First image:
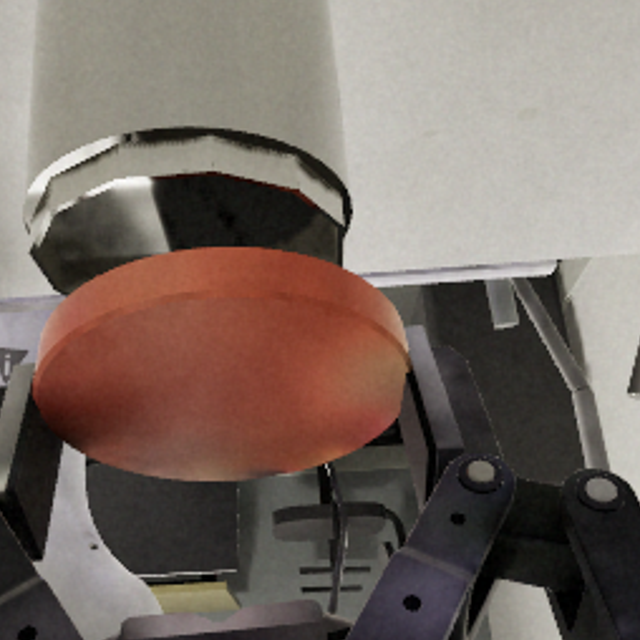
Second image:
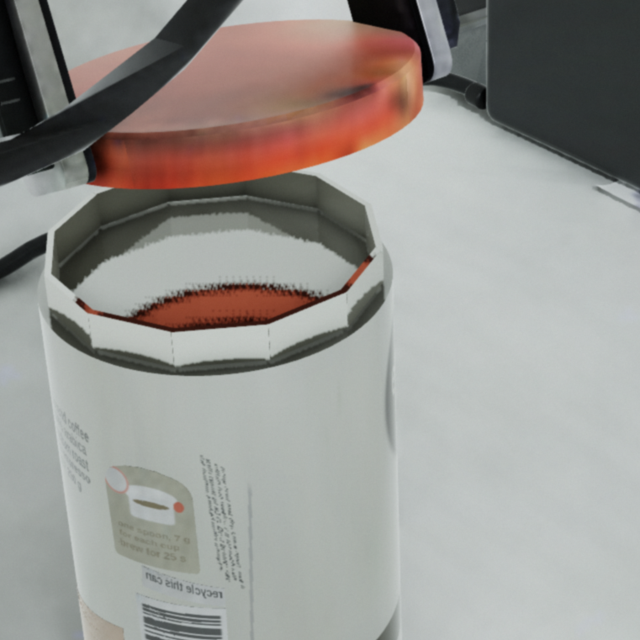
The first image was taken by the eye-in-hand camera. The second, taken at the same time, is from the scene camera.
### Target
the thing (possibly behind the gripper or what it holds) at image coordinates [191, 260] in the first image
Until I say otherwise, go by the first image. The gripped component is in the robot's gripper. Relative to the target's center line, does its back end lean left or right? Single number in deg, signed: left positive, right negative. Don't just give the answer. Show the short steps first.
Leading end at (224, 361)
10 mm back along its center line: (226, 403)
If it were straight, that would be at (226, 406)
The difference has a component of 0.2 px left
At about 4.9 px/mm, that's 0.2 / 4.9 = 0.0 mm
Its back end leans asin(0.0 / 10) = 0° that way
=> 0
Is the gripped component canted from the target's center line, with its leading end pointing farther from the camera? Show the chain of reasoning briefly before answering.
Leading end at (224, 361)
10 mm back along its center line: (226, 403)
If it were straight, that would be at (226, 406)
The difference has a component of 2.8 px closer to the camera
At about 1.57 px/mm, that's 2.8 / 1.57 = 1.8 mm
Its back end leans asin(1.8 / 10) = 10° that way, so its leading end points farther from the camera
=> Yes
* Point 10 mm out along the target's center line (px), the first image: (192, 301)
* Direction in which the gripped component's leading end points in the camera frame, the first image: [-0.06, -0.83, 0.55]
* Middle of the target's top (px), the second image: (211, 238)
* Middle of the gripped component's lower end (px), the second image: (230, 122)
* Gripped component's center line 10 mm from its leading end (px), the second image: (223, 73)
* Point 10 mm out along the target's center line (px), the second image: (207, 195)
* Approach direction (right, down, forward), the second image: [0.08, 0.88, 0.46]
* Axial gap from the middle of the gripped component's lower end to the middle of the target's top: 24.4 mm
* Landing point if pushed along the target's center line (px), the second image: (238, 229)
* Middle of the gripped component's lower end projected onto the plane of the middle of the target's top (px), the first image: (220, 258)
